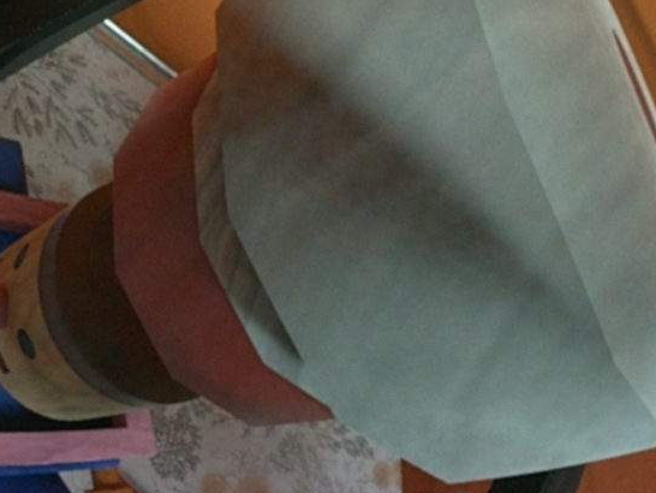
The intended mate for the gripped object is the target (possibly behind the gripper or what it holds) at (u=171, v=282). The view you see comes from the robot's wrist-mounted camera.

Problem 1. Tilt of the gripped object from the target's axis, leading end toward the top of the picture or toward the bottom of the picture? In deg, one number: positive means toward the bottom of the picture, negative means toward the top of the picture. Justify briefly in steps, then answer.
Leading end at (261, 243)
50 mm back along its center line: (566, 129)
If it were straight, that would be at (557, 106)
The difference has a component of 24.5 px toward the bottom of the picture
At about 8.18 px/mm, that's 24.5 / 8.18 = 3.0 mm
Its tail end leans asin(3.0 / 50) = 3° that way, so its leading end points toward the top of the picture
Answer: -3
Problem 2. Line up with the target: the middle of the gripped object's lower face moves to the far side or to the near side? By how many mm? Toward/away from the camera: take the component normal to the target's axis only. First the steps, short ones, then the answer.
Leading end at (261, 243), target at (171, 282)
Gap along the axis ≈ 29.2 mm
Pushed straight on, it lands at (153, 289)
Its miss has a component of 19.2 px to the near side
Scale that way ≈ 3.92 px/mm
Offset = 19.2 / 3.92 = 4.9 mm
Answer: far side, 4.9 mm
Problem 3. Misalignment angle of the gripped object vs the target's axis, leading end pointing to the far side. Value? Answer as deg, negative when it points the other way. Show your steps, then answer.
If it were straight, the gripped object would be seen about 50° from end-on
It's seen about 50° from end-on
Its tail end leans 50 - 50 = 0°
Answer: 0
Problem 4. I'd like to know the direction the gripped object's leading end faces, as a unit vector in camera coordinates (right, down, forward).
[-0.82, 0.38, 0.42]
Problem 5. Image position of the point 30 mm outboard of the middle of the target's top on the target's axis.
(283, 235)
